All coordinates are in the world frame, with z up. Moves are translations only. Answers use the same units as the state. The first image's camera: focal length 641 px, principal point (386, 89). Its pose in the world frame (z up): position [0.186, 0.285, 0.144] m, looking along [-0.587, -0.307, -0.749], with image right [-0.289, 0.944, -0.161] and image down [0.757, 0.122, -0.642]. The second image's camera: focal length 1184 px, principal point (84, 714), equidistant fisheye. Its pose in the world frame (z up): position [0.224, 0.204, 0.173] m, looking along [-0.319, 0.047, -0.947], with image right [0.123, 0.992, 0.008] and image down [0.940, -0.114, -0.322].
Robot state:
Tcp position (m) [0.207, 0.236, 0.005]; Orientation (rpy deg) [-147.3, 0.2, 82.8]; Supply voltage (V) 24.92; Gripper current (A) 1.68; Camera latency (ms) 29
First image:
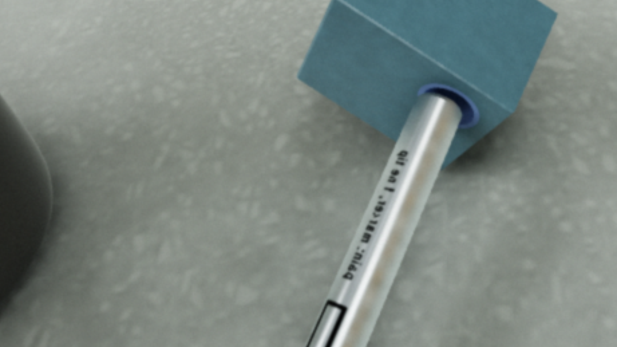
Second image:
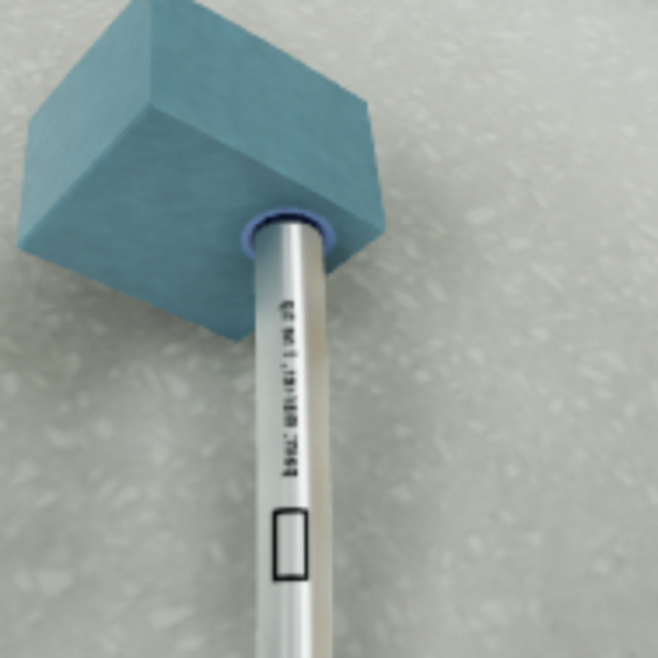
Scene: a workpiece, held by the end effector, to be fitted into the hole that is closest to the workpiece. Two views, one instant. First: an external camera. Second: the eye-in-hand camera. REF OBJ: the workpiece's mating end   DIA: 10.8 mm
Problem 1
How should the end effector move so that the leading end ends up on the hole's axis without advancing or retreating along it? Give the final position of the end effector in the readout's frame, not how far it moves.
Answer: [0.207, 0.237, 0.002]
